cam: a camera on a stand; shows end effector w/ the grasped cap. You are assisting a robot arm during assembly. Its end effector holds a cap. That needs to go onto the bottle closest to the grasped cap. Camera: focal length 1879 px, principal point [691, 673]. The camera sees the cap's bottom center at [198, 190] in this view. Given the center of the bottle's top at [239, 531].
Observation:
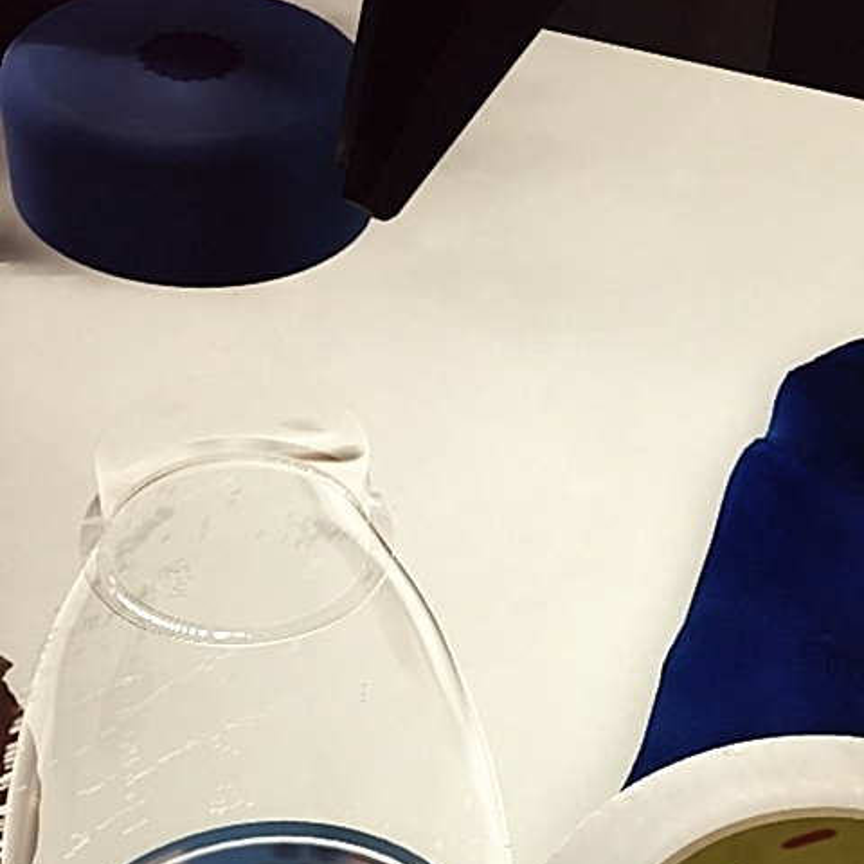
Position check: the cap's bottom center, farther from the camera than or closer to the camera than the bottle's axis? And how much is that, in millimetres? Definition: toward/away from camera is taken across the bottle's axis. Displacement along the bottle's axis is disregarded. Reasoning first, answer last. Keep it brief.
Bottom at [198, 190], bottle at [239, 531]
Gap along the axis ≈ 41.0 mm
Pushed straight on, it lands at [224, 537]
Its miss has a component of 5.6 px closer to the camera
Scale that way ≈ 6.23 px/mm
Offset = 5.6 / 6.23 = 0.9 mm
=> 0.9 mm closer
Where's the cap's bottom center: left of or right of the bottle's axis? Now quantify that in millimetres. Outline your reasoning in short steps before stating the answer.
Bottom at [198, 190], bottle at [239, 531]
Gap along the axis ≈ 41.0 mm
Pushed straight on, it lands at [224, 537]
Its miss has a component of 15.0 px left
Scale that way ≈ 9.79 px/mm
Offset = 15.0 / 9.79 = 1.5 mm
=> 1.5 mm left
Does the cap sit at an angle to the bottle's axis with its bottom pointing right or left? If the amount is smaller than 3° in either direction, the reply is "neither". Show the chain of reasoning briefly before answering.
Bottom at [198, 190]
10 mm back along its center line: [192, 88]
If it were straight, that would be at [191, 87]
The difference has a component of 1.8 px right
At about 12.02 px/mm, that's 1.8 / 12.02 = 0.1 mm
Its upper end leans asin(0.1 / 10) = 1° that way, so its bottom points left
=> neither
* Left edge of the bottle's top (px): [76, 539]
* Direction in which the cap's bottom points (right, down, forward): [-0.13, 0.70, 0.70]
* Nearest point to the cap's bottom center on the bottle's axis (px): [216, 185]
